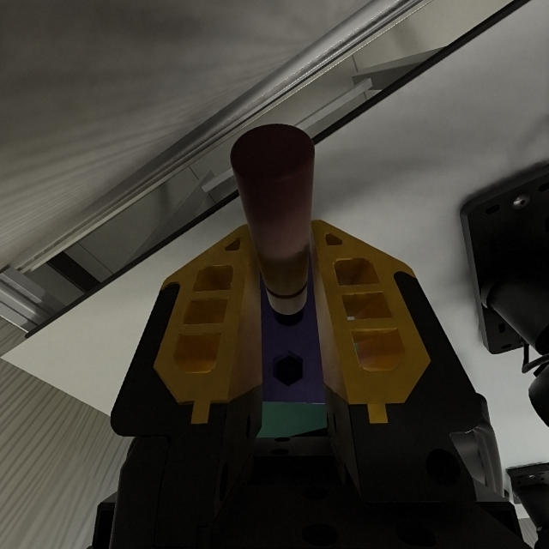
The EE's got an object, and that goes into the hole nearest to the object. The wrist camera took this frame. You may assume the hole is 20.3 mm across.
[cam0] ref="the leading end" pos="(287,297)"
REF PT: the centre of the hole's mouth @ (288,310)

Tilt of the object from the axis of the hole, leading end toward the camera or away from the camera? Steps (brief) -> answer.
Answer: If it were straight, the object would be seen about 19° from end-on
It's seen about 23° from end-on
Its rear end leans 23 - 19 = 4° away from the camera, so its leading end points toward the camera
=> toward
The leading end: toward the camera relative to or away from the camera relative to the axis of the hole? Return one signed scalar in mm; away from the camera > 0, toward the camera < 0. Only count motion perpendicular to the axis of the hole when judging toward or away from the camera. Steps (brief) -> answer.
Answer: Leading end at (287,297), hole at (288,310)
Gap along the axis ≈ 31.6 mm
Pushed straight in, it lands at (288,313)
Its miss has a component of 3.5 px toward the camera
Scale that way ≈ 1.53 px/mm
Offset = 3.5 / 1.53 = 2.3 mm
=> -2.3
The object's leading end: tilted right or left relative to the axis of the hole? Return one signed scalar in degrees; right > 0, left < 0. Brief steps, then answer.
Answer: Leading end at (287,297)
50 mm back along its center line: (281,243)
If it were straight, that would be at (283,251)
The difference has a component of 1.2 px left
At about 2.84 px/mm, that's 1.2 / 2.84 = 0.4 mm
Its rear end leans asin(0.4 / 50) = 0° that way
=> 0
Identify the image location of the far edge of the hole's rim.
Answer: (287,294)
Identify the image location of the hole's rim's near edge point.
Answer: (289,325)
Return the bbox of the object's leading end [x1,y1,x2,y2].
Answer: [269, 280, 306, 315]
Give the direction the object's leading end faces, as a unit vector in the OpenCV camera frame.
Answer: [0.09, 0.46, 0.88]
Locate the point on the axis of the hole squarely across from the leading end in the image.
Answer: (286,293)
